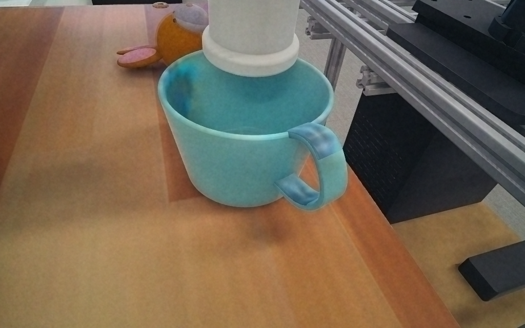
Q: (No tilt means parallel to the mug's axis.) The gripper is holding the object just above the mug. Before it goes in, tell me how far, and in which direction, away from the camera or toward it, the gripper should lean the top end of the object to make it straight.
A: 5 degrees, away from the camera
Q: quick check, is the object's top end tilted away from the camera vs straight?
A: no
